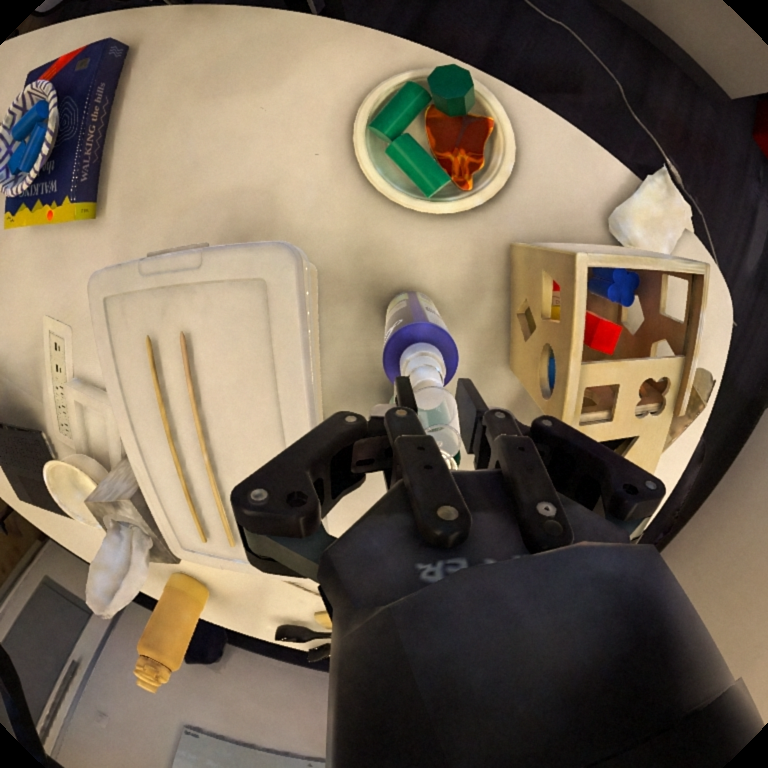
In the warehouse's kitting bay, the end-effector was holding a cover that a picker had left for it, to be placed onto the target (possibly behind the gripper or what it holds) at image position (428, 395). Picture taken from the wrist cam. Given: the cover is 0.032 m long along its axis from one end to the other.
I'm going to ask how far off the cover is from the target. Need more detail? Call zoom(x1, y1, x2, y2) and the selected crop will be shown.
zoom(370, 360, 490, 480)
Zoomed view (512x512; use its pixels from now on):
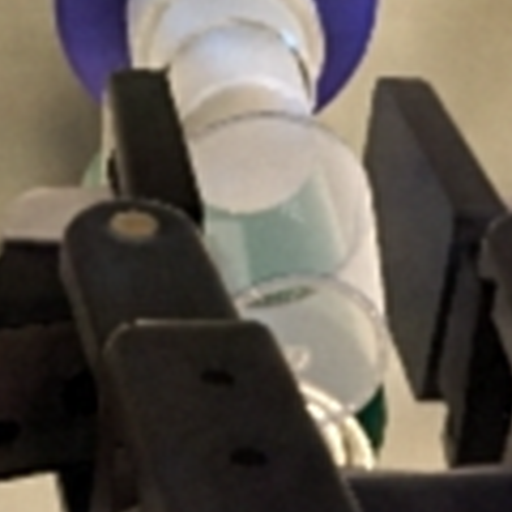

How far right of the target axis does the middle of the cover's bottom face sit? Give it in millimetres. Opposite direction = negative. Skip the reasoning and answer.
0.1

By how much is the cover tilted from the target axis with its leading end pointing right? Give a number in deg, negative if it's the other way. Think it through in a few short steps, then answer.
Leading end at x=260, y=211
30 mm back along its center line: x=294, y=351
If it were straight, that would be at x=288, y=355
The difference has a component of 7.2 px right
At about 10.14 px/mm, that's 7.2 / 10.14 = 0.7 mm
Its tail end leans asin(0.7 / 30) = 1° that way, so its leading end points left
Answer: -1

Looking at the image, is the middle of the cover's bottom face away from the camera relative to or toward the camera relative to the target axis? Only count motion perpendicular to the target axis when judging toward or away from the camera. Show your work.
Leading end at x=260, y=211, target at x=247, y=151
Gap along the axis ≈ 10.1 mm
Pushed straight on, it lands at x=252, y=172
Its miss has a component of 21.5 px away from the camera
Scale that way ≈ 7.34 px/mm
Offset = 21.5 / 7.34 = 2.9 mm
Answer: away
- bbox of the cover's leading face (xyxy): [150, 109, 369, 306]
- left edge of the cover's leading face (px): x=151, y=234
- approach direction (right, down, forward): [0.03, -0.41, 0.91]
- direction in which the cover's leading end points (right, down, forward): [0.01, -0.40, 0.92]
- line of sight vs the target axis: 27 degrees
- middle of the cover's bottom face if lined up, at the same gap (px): x=255, y=189
